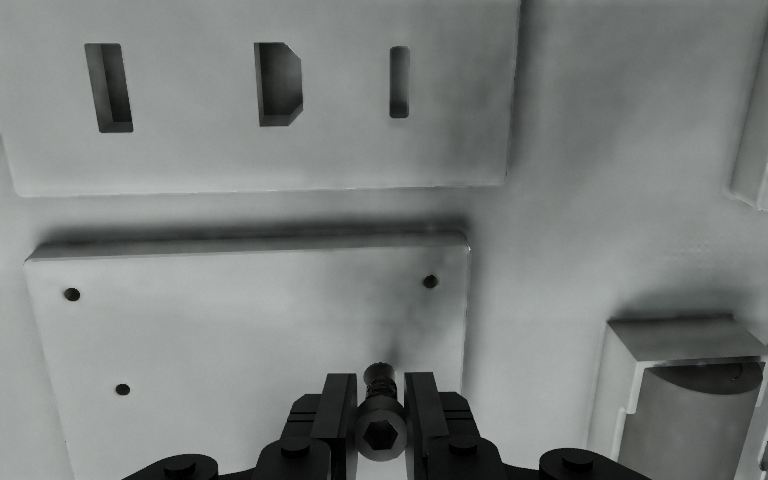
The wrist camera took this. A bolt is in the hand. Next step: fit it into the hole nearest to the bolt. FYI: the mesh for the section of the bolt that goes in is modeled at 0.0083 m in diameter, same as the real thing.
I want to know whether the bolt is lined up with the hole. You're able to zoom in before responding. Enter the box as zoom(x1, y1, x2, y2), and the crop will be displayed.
zoom(270, 280, 470, 480)
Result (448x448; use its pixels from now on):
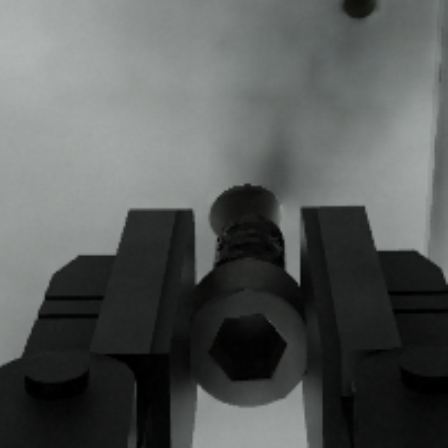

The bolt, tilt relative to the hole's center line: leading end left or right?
right

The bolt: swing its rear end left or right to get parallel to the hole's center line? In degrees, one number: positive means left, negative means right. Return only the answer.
-4

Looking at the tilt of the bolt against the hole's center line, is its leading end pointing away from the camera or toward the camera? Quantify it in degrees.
away, 16 deg

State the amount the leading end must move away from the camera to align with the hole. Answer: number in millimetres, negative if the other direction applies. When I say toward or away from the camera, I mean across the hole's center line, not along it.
0
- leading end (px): (250, 245)
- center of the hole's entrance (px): (246, 216)
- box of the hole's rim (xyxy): [210, 185, 281, 245]
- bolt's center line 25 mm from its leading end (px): (247, 334)
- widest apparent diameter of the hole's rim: 72 px
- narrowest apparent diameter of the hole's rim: 59 px
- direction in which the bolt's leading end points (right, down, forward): [0.01, -0.13, 0.99]
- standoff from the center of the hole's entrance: 7 mm
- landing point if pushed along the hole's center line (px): (245, 213)
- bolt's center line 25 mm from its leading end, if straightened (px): (271, 393)
